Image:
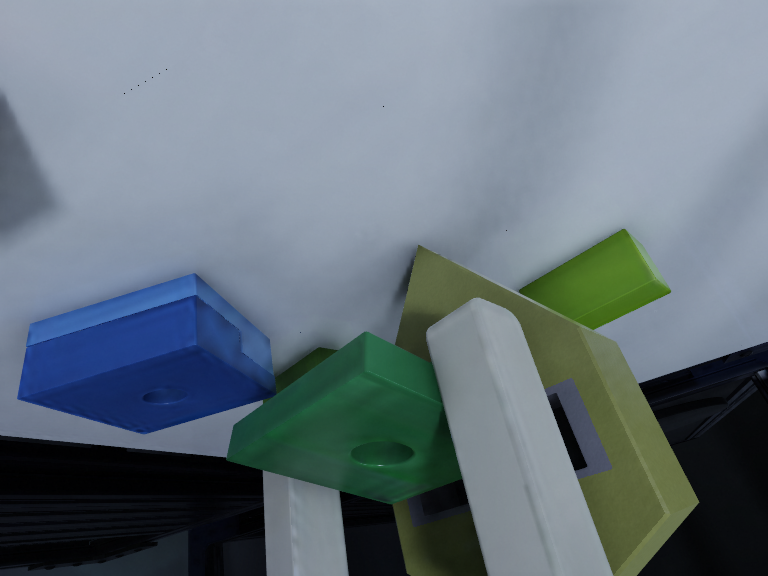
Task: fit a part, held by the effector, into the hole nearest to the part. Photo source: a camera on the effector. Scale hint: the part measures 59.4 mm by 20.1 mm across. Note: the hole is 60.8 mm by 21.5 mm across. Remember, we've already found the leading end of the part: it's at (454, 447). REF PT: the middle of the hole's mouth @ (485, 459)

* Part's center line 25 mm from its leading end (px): (394, 424)
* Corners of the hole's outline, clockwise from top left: (409, 453), (556, 392), (587, 467), (424, 516)
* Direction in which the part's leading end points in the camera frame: [0.75, 0.43, 0.50]
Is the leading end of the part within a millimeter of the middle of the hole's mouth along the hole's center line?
No
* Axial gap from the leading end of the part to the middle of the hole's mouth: 12.2 mm
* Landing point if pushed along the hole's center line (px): (476, 447)
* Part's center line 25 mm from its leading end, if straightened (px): (400, 448)
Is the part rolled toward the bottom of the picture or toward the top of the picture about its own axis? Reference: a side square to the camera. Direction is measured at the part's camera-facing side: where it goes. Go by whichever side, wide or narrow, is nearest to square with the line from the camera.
Up
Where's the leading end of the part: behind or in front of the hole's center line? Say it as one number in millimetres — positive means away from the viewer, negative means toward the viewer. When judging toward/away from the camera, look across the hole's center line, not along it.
3.1
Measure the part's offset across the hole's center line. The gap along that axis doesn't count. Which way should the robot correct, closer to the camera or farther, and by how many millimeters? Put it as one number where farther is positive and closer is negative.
-3.1 mm
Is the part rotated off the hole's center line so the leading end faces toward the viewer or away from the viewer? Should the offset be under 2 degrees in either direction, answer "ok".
Toward
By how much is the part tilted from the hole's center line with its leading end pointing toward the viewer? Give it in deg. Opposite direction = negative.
6.6
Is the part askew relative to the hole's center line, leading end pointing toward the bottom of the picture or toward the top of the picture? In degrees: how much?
15.2 degrees down
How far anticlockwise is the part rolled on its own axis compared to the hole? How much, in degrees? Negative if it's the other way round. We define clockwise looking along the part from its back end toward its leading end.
0.2
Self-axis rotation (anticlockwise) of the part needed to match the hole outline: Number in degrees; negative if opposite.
-0.2
